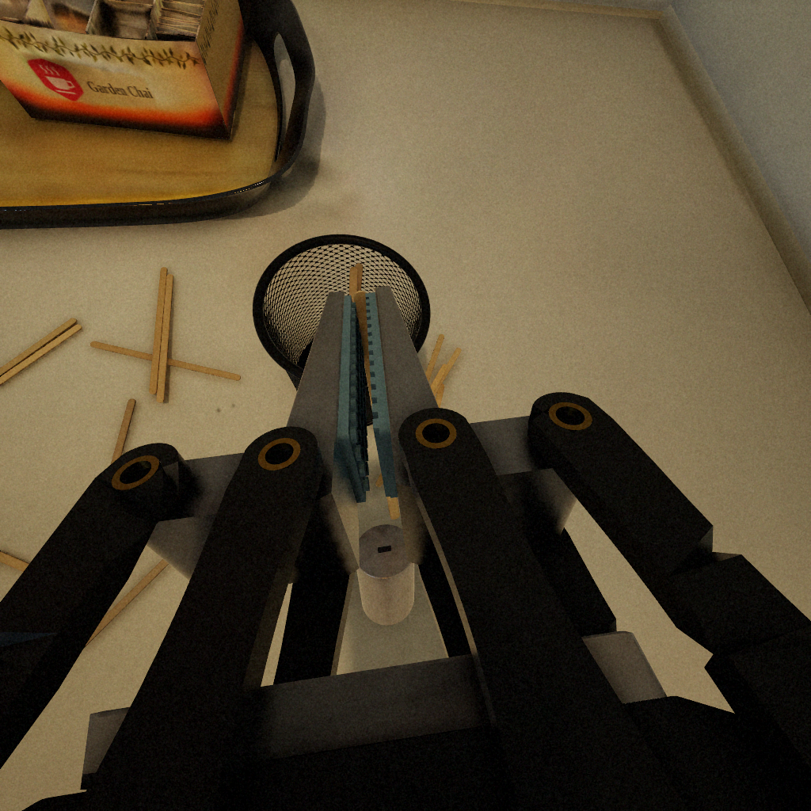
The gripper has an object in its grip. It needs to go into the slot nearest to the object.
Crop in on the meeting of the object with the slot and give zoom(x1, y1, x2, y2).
zoom(340, 460, 440, 560)
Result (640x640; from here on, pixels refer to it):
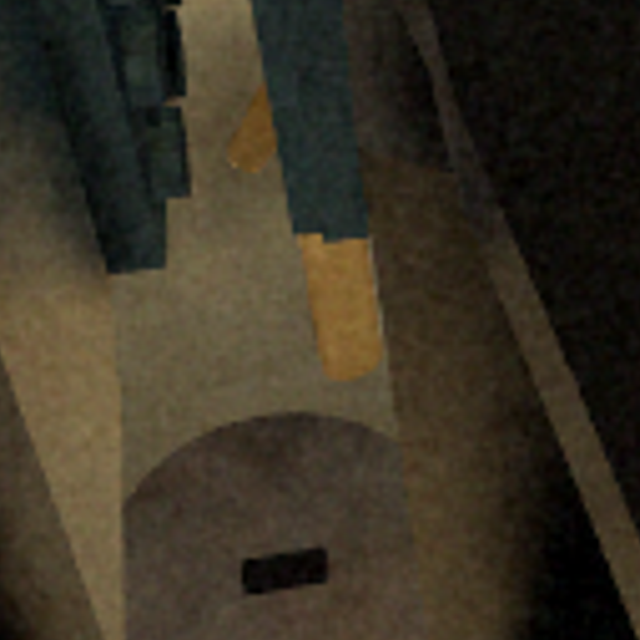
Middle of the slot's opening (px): (285, 571)
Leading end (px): (353, 373)
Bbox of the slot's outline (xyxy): [239, 545, 331, 596]
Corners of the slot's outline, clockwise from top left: (239, 560), (325, 545), (331, 581), (244, 596)
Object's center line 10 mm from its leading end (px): (340, 286)
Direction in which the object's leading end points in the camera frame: [0.08, 0.82, 0.56]
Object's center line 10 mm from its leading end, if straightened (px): (349, 284)
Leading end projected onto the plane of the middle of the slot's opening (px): (357, 476)
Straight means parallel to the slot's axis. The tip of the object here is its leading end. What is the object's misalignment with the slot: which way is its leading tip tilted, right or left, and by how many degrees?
Right, 4 degrees
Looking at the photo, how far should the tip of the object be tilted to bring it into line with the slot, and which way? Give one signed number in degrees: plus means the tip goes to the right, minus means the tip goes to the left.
-4°
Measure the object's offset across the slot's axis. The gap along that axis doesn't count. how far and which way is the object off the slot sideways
6.1 mm right
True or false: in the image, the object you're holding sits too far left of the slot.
False
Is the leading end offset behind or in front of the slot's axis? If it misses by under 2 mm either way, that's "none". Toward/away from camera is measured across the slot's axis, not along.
Behind
